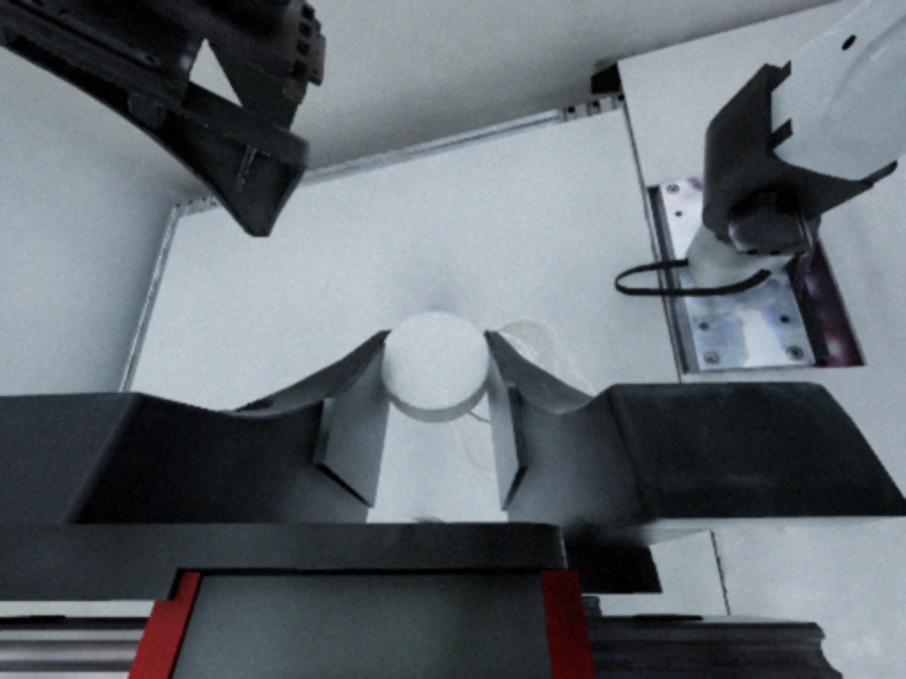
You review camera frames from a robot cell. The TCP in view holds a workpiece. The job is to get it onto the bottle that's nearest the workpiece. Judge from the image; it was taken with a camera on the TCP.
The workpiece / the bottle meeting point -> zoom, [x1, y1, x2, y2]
[280, 240, 590, 550]
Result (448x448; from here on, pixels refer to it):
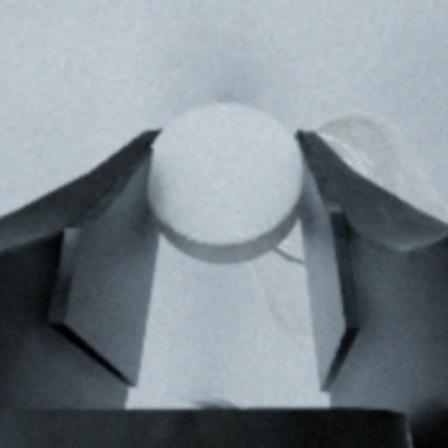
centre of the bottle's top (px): (309, 189)
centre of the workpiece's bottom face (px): (227, 190)
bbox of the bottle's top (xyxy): [250, 132, 371, 251]
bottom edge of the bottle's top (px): (311, 252)
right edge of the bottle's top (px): (371, 185)
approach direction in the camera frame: [0.28, 0.31, 0.91]
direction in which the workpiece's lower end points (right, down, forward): [0.02, 0.52, 0.86]
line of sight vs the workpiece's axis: 26°
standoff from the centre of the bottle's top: 21.3 mm
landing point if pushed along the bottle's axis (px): (250, 207)
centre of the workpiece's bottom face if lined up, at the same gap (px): (293, 169)
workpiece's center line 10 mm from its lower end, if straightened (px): (213, 180)
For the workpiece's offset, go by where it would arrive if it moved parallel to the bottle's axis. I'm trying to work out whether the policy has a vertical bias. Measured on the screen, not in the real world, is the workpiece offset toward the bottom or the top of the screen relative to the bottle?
Bottom
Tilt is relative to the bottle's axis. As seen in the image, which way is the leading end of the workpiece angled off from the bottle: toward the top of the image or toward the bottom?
bottom
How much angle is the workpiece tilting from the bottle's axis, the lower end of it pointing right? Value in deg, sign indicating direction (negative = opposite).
-15
